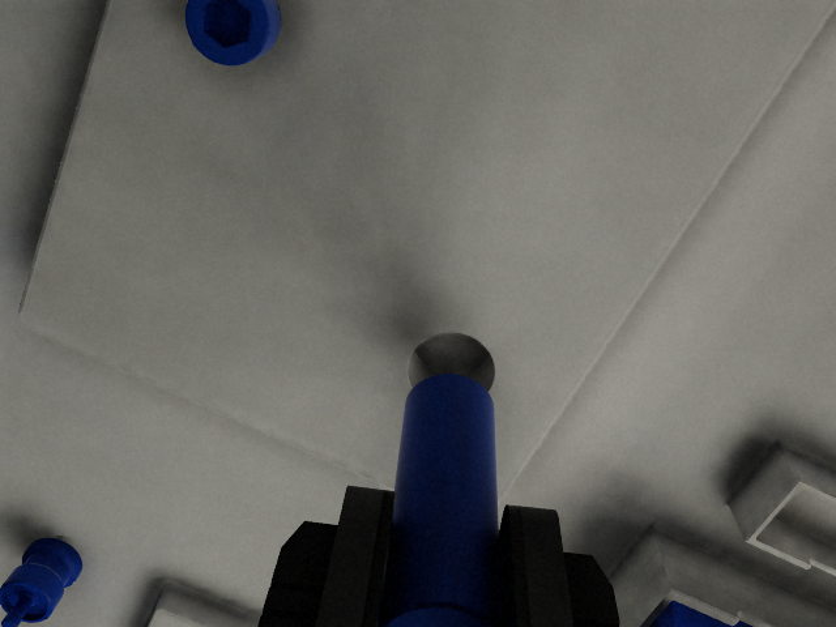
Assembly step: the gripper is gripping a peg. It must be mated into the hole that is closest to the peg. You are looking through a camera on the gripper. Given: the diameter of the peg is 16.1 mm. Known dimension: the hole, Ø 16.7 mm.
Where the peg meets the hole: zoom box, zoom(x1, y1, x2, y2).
zoom(220, 167, 680, 627)
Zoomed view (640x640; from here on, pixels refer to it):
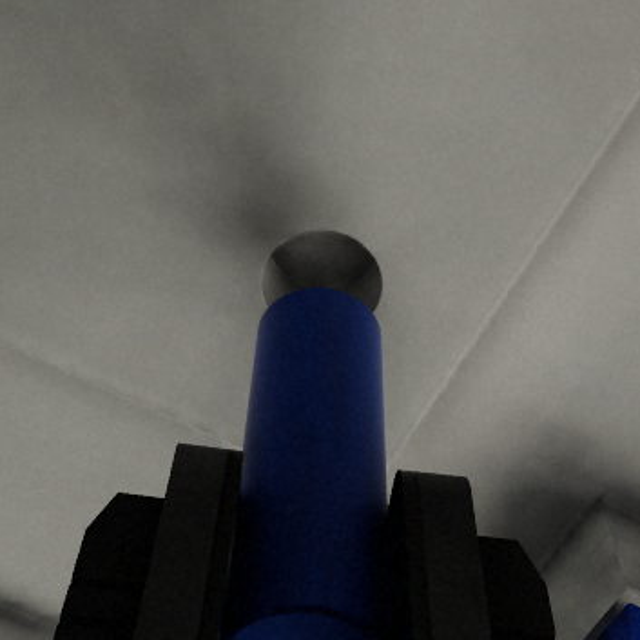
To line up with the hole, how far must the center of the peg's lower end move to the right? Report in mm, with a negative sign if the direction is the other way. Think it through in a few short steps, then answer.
Leading end at [319, 336], hole at [321, 284]
Gap along the axis ≈ 13.5 mm
Pushed straight in, it lands at [322, 286]
Its miss has a component of 1.2 px to the right
Scale that way ≈ 7.12 px/mm
Offset = 1.2 / 7.12 = 0.2 mm
=> -0.2
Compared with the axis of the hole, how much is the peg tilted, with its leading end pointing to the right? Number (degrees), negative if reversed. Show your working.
Leading end at [319, 336]
30 mm back along its center line: [311, 511]
If it were straight, that would be at [309, 487]
The difference has a component of 3.8 px to the right
At about 9.53 px/mm, that's 3.8 / 9.53 = 0.4 mm
Its tail end leans asin(0.4 / 30) = 1° that way, so its leading end points to the left
=> -1
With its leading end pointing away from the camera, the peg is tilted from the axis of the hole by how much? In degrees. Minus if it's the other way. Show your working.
Leading end at [319, 336]
30 mm back along its center line: [311, 511]
If it were straight, that would be at [309, 487]
The difference has a component of 24.5 px further from the camera
At about 7.6 px/mm, that's 24.5 / 7.6 = 3.2 mm
Its tail end leans asin(3.2 / 30) = 6° that way, so its leading end points nearer to the camera
=> -6
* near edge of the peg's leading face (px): [322, 285]
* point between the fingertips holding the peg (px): [308, 577]
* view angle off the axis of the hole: 29 degrees
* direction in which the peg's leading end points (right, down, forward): [0.06, -0.51, 0.86]
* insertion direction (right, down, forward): [0.07, -0.41, 0.91]
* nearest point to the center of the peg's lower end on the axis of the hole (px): [317, 334]
